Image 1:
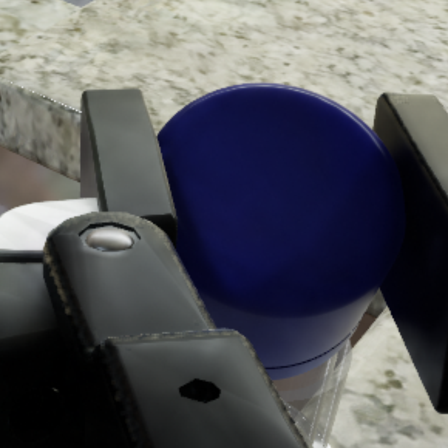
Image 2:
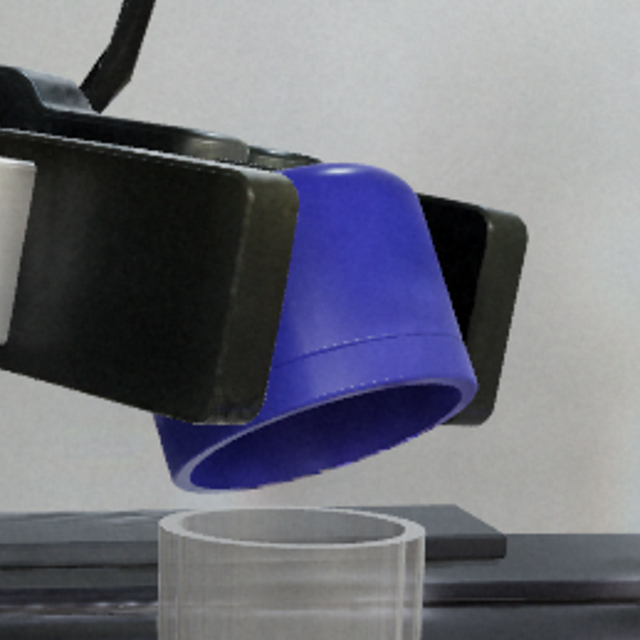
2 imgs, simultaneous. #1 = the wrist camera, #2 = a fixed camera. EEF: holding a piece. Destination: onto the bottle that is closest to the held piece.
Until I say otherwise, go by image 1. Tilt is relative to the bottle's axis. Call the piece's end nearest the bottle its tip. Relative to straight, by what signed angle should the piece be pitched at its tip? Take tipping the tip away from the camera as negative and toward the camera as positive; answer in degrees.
+27°
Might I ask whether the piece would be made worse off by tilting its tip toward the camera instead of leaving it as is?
No
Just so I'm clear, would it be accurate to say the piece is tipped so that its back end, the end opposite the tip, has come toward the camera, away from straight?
Yes
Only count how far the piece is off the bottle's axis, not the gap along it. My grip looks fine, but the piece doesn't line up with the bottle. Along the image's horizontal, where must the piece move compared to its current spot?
To the right of it.
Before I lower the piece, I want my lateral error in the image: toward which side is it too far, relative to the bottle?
The left.
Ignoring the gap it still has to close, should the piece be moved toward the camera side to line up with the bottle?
Yes
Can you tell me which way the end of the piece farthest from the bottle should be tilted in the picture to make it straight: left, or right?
Left
